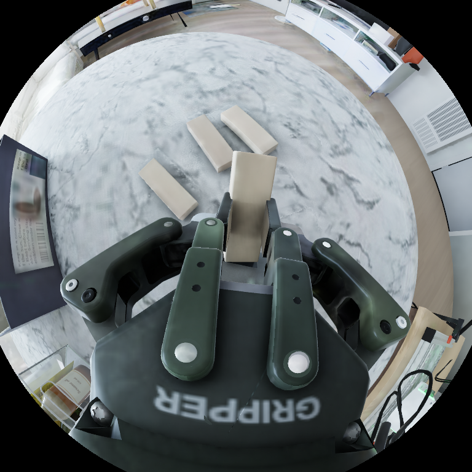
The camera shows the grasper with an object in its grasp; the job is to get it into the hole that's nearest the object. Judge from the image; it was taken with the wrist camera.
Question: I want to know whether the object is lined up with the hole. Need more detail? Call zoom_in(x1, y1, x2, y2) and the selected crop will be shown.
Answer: zoom_in(180, 100, 380, 300)
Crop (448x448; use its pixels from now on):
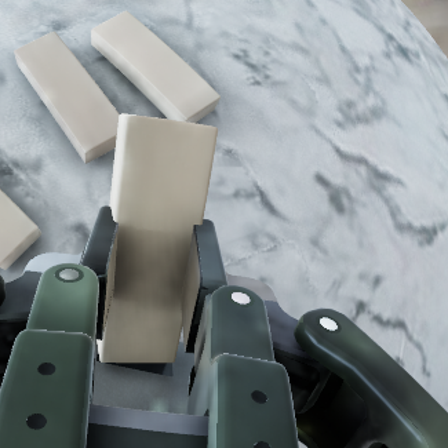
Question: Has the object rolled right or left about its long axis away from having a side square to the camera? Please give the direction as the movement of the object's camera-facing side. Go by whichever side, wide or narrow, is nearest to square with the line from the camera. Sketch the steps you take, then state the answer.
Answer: Across its leading end, its midline runs from [97, 350] to [170, 351]
Square to the camera, that would run from [98, 345] to [171, 356]
So it's rolled about 14° right
Final answer: right
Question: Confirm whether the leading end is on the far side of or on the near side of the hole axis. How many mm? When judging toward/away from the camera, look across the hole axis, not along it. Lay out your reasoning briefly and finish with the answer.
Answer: Leading end at [134, 351], hole at [135, 355]
Gap along the axis ≈ 1.7 mm
Pushed straight in, it lands at [133, 355]
Its miss has a component of 0.3 px to the near side
Scale that way ≈ 1.66 px/mm
Offset = 0.3 / 1.66 = 0.2 mm
Final answer: 0.2 mm to the near side
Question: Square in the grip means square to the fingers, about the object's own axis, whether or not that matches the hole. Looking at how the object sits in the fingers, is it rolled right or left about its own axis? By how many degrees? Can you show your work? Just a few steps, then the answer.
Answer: Across its leading end, its midline runs from [97, 350] to [170, 351]
Square in the fingers, that would run from [98, 346] to [171, 356]
So it's rolled about 12° right
Final answer: 12° right
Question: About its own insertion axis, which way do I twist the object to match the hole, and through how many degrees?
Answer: Clockwise, through 11 degrees.
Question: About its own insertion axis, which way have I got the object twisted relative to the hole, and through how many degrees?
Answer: Counterclockwise, through 11 degrees.
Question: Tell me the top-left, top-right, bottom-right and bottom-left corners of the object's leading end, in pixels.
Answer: [96, 339], [165, 340], [175, 364], [99, 363]
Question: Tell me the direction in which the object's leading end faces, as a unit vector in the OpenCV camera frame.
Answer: [-0.11, 0.88, 0.45]
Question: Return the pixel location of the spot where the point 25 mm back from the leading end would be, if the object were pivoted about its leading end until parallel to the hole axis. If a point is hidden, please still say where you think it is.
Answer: [153, 286]
